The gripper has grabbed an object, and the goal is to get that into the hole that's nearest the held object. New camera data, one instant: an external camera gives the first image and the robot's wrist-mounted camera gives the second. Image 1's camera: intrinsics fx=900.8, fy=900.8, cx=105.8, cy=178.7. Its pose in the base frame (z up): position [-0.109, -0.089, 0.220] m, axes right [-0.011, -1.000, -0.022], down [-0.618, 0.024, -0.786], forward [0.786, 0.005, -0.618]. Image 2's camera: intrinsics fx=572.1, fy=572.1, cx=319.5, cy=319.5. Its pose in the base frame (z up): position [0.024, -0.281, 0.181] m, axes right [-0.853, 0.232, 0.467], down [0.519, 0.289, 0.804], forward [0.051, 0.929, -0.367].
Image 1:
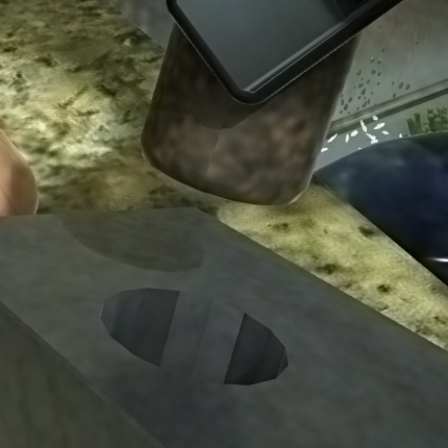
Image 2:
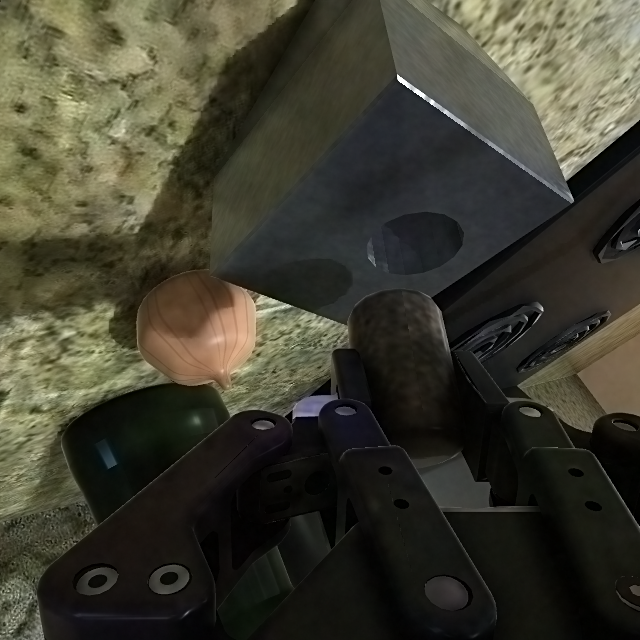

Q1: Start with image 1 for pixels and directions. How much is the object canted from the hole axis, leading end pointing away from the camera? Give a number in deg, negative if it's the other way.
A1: -1
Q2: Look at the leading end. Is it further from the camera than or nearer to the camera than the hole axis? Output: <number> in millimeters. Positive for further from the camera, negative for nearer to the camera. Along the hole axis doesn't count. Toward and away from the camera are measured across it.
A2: 10.6
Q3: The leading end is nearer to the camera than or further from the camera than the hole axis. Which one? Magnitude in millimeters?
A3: Further, 10.6 mm
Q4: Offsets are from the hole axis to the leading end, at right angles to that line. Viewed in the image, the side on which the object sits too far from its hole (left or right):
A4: Left
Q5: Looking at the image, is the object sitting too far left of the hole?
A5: Yes
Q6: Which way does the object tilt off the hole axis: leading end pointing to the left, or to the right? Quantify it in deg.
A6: Left, 2°
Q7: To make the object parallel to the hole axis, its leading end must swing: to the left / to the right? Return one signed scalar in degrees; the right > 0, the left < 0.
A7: 2
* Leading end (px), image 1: (216, 181)
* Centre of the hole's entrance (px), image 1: (194, 332)
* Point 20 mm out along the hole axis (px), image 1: (225, 222)
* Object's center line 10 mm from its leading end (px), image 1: (234, 126)
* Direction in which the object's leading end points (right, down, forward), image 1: [-0.26, 0.93, 0.27]
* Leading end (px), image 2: (392, 311)
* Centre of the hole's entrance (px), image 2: (414, 245)
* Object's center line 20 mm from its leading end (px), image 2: (400, 365)
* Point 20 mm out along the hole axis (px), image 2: (424, 293)
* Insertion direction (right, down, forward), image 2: [-0.07, -0.84, 0.54]
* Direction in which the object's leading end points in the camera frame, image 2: [-0.04, -0.82, 0.57]
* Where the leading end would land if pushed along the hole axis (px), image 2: (383, 254)
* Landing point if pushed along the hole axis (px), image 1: (183, 303)
